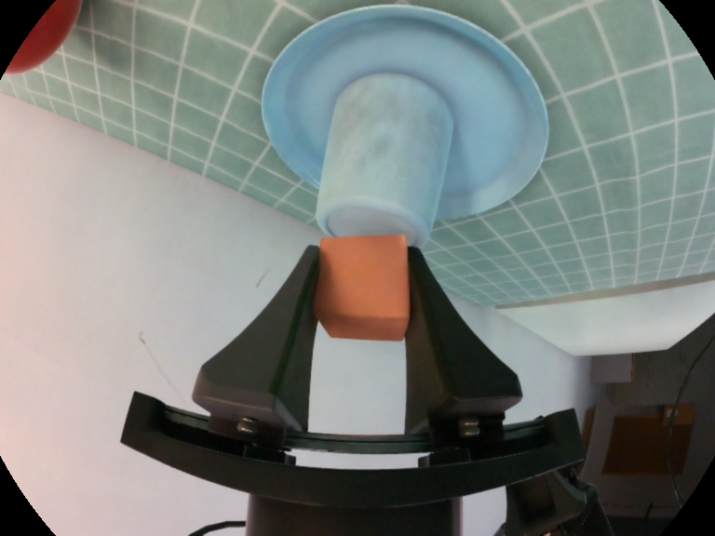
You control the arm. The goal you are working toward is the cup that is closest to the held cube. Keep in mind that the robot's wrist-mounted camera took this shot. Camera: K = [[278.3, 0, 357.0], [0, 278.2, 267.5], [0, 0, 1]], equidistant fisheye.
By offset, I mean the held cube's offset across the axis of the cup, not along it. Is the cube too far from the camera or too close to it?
Too close to the camera, by 4 mm.
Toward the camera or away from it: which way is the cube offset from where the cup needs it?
Toward
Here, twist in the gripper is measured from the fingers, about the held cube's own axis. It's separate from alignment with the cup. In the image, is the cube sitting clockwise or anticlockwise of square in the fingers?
anticlockwise
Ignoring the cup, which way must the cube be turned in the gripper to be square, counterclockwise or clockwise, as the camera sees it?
It must be turned clockwise in the gripper.
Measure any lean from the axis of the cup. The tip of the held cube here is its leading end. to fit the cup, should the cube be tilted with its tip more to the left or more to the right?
right
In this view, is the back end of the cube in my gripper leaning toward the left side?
No
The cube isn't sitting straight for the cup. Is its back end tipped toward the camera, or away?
Toward
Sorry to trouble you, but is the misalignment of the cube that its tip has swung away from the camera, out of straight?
Yes
